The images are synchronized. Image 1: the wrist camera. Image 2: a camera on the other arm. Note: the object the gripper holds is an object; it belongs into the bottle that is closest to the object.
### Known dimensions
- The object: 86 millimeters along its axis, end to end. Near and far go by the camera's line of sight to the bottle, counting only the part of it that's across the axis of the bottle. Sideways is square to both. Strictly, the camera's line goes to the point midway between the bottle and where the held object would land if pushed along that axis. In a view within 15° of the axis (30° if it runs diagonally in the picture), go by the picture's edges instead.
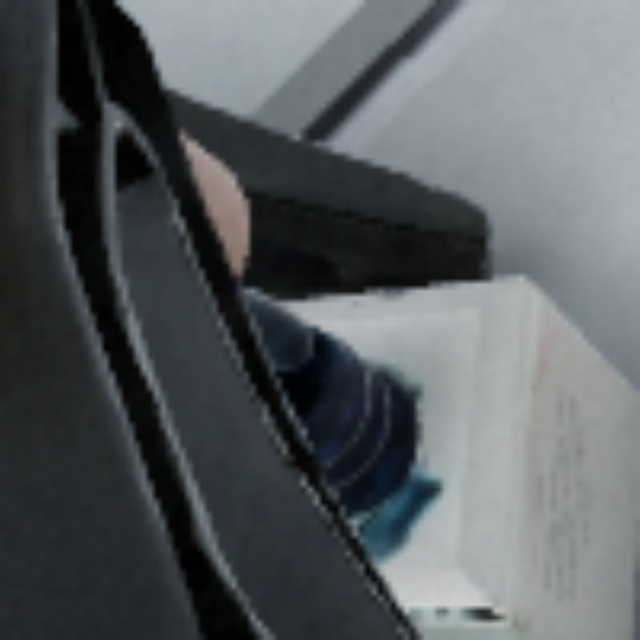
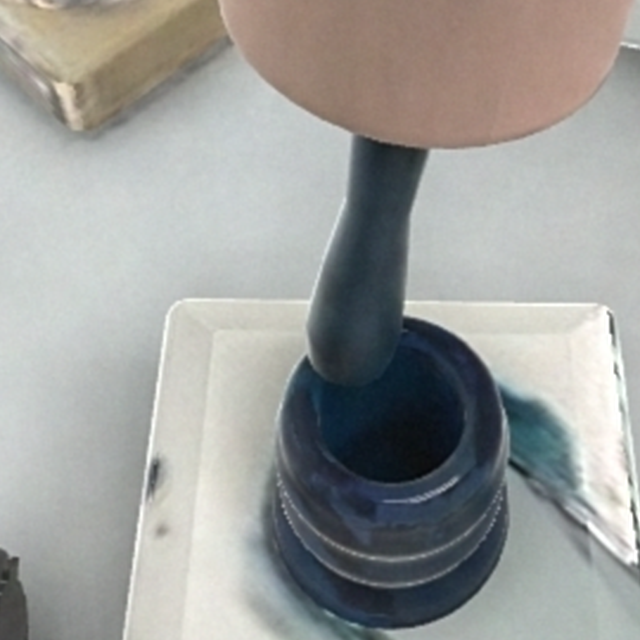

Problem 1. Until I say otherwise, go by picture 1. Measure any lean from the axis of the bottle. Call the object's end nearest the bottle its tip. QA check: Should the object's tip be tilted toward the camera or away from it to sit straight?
The tip should be tilted 8° toward the camera.

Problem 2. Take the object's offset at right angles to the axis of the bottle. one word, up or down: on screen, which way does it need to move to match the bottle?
down

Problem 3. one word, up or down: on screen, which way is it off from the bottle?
up
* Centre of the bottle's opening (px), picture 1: (275, 383)
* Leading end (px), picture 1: (294, 349)
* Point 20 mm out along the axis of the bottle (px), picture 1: (149, 277)
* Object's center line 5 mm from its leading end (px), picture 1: (268, 330)
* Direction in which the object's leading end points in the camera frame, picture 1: [0.45, 0.38, 0.81]
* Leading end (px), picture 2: (346, 360)
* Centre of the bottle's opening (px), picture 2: (391, 405)
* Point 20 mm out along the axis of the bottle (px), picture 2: (395, 172)
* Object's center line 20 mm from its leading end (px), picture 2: (401, 91)
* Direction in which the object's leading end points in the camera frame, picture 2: [-0.12, 0.73, 0.67]
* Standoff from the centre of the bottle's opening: 1.1 mm
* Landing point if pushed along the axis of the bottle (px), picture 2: (347, 370)
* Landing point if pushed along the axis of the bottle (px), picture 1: (300, 354)
